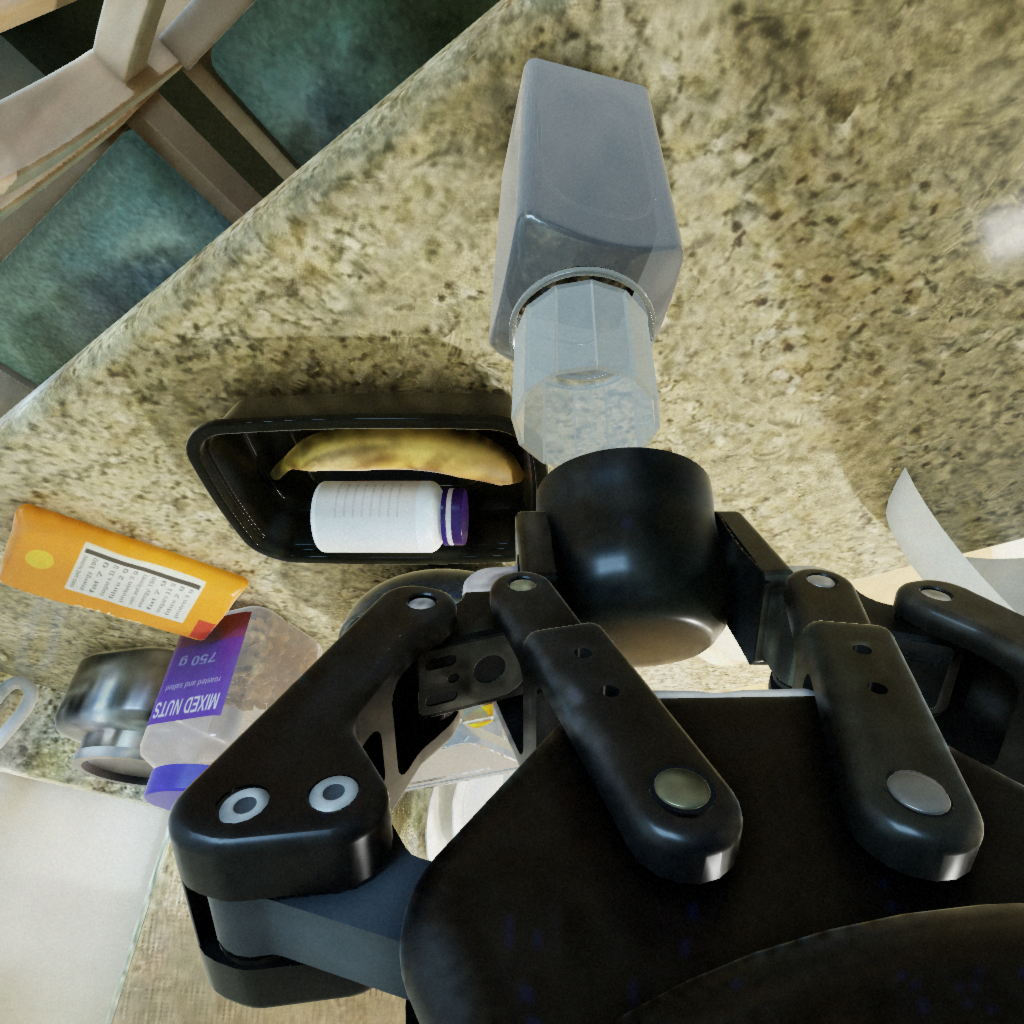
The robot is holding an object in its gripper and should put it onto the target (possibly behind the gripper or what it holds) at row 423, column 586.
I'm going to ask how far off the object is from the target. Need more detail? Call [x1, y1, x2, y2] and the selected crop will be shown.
[410, 270, 920, 780]
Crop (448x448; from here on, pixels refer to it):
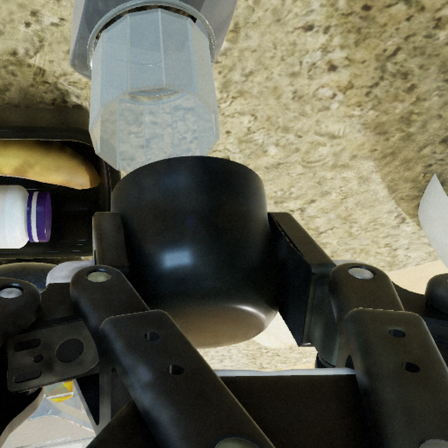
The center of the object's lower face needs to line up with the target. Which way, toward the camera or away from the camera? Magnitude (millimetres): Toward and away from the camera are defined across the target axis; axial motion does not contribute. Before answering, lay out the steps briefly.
Leading end at (186, 199), target at (154, 134)
Gap along the axis ≈ 17.5 mm
Pushed straight on, it lands at (182, 157)
Its miss has a component of 24.6 px away from the camera
Scale that way ≈ 2.17 px/mm
Offset = 24.6 / 2.17 = 11.3 mm
So: toward, 11.3 mm
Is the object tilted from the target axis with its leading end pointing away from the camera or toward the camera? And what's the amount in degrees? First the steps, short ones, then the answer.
If it were straight, the object would be seen about 52° from end-on
It's seen about 59° from end-on
Its back end leans 59 - 52 = 7° away from the camera, so its leading end points toward the camera
So: toward, 7°
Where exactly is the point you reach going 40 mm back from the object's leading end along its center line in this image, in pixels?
(195, 325)
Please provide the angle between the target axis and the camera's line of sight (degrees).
46°
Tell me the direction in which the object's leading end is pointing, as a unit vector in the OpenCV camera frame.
[0.02, -0.87, 0.49]
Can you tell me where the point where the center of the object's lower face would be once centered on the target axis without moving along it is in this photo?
(156, 177)
